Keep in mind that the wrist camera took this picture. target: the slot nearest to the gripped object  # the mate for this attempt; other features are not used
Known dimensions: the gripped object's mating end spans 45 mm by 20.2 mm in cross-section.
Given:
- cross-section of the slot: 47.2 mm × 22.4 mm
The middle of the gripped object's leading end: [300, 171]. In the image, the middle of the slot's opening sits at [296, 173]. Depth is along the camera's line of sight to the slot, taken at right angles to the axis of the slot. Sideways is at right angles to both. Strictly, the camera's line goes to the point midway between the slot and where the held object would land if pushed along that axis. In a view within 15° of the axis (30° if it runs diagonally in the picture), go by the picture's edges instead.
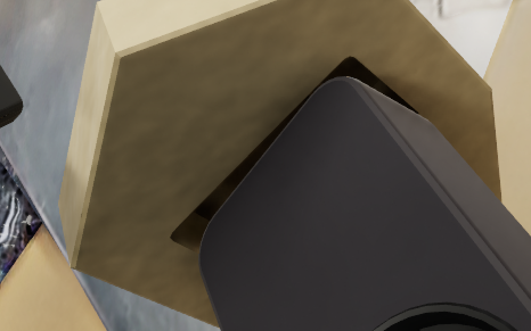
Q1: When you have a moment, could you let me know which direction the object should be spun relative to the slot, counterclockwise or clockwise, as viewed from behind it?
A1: Clockwise

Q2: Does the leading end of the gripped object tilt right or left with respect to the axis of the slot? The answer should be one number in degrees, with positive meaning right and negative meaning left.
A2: +1.1

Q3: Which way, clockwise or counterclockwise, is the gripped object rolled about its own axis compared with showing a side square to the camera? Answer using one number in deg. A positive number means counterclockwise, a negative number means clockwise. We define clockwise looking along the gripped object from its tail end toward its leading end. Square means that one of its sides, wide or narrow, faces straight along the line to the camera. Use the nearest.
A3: +27.3

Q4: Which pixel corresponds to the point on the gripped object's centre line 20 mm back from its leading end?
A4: [341, 243]

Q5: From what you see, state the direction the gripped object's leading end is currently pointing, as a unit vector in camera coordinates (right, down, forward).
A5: [-0.38, -0.53, 0.76]

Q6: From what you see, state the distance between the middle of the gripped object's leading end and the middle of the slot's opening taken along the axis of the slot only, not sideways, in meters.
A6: 0.0004

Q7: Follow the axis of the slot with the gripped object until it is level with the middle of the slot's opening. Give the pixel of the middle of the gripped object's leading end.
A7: [299, 169]

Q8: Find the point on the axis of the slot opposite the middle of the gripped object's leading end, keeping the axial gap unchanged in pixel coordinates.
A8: [297, 175]

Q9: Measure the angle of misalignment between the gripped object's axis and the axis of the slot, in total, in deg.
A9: 1.3
